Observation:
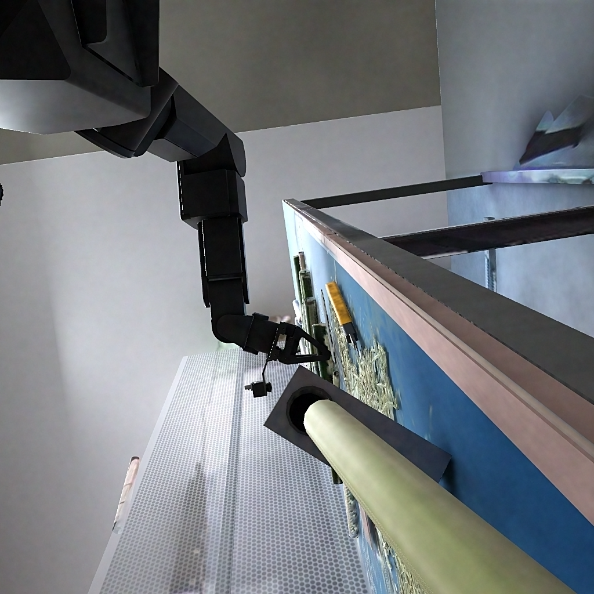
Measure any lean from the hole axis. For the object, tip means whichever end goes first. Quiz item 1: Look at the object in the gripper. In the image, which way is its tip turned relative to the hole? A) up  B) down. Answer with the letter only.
A
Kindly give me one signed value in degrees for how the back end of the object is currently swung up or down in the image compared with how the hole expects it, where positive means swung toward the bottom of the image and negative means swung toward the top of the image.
+14.2°
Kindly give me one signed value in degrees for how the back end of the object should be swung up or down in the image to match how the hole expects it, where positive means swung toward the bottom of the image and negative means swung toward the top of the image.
-14.2°
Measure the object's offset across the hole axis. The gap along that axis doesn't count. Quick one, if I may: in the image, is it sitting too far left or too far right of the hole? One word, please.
right
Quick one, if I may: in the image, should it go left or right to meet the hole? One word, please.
left
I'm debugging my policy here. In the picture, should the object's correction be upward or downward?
Upward
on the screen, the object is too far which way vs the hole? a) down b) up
a
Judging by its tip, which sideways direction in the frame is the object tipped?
Left
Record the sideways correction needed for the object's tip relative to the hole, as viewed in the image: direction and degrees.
Right, 9.6°
